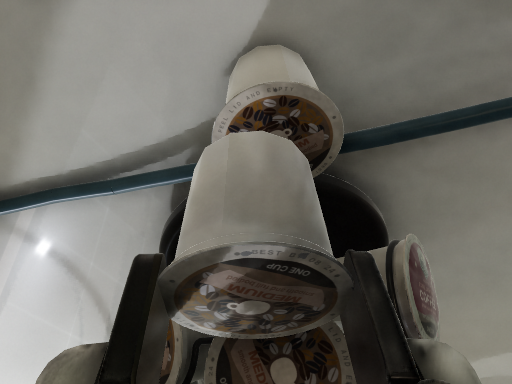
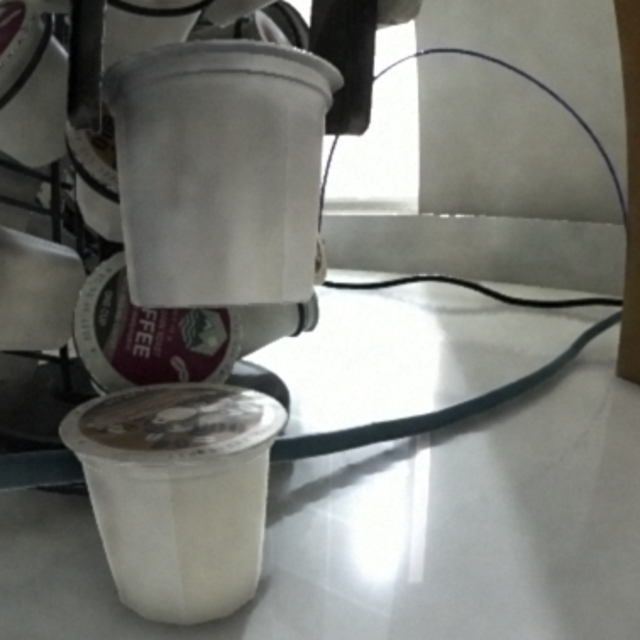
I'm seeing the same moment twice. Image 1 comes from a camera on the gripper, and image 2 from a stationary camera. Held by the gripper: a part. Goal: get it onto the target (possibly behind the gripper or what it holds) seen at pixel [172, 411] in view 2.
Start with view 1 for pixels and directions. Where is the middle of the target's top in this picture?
(278, 142)

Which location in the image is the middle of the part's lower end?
(252, 172)

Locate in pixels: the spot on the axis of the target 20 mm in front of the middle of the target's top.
(282, 178)

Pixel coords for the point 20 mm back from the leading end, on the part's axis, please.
(253, 221)

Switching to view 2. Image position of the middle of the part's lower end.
(222, 301)

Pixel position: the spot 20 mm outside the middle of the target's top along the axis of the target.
(166, 321)

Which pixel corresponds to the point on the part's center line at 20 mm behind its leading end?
(220, 203)

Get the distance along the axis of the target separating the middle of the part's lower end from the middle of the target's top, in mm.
24.4

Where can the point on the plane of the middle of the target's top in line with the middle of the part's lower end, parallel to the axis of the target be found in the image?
(226, 415)

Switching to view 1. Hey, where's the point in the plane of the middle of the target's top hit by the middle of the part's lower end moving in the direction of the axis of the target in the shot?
(249, 128)

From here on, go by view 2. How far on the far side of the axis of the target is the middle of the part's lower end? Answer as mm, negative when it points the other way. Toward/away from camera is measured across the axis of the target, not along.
-4.7

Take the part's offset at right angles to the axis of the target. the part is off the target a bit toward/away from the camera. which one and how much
toward, 4.7 mm

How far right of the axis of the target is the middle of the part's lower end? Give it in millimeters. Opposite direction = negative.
11.8

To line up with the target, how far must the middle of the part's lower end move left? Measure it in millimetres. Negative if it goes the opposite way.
11.8

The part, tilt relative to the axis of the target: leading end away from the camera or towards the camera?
Towards

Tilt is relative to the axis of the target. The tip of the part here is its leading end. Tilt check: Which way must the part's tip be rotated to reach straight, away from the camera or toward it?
The tip must be rotated 5° away from the camera.

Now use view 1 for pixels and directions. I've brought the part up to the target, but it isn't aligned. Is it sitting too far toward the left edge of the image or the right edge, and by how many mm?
The left edge, 10.1 mm

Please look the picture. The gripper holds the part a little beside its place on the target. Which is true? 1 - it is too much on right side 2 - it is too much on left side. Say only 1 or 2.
2
